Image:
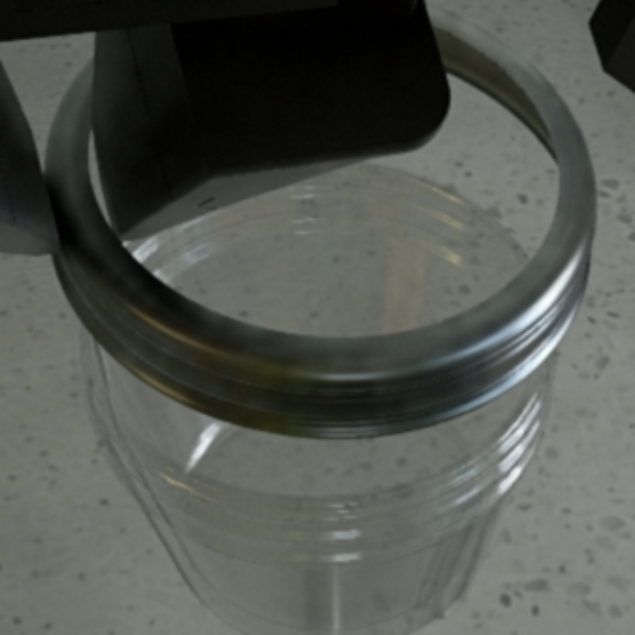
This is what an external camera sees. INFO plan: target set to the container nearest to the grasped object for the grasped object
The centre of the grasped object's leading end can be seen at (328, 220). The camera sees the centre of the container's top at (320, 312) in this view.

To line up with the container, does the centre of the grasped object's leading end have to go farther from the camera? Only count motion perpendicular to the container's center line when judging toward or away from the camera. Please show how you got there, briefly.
Leading end at (328, 220), container at (320, 312)
Gap along the axis ≈ 13.8 mm
Pushed straight on, it lands at (331, 279)
Its miss has a component of 32.9 px farther from the camera
Scale that way ≈ 4.17 px/mm
Offset = 32.9 / 4.17 = 7.9 mm
Answer: No

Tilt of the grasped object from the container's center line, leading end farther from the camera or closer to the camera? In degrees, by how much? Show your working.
If it were straight, the grasped object would be seen about 47° from end-on
It's seen about 43° from end-on
Its upper end leans 47 - 43 = 4° closer to the camera, so its leading end points farther from the camera
Answer: Farther, 4 degrees

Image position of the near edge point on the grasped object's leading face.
(340, 442)

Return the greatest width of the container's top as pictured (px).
480 px

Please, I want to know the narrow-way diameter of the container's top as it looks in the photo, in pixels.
351 px

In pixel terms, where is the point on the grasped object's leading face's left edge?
(49, 214)

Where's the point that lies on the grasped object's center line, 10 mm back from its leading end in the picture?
(330, 177)

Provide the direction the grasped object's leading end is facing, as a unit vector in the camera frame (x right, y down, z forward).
[-0.15, 0.50, 0.85]

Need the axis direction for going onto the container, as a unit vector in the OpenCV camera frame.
[-0.09, 0.55, 0.83]

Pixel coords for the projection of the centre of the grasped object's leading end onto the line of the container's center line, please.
(317, 254)

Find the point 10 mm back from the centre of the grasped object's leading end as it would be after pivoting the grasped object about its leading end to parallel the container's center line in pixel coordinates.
(326, 174)

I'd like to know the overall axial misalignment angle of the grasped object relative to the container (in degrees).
5 degrees
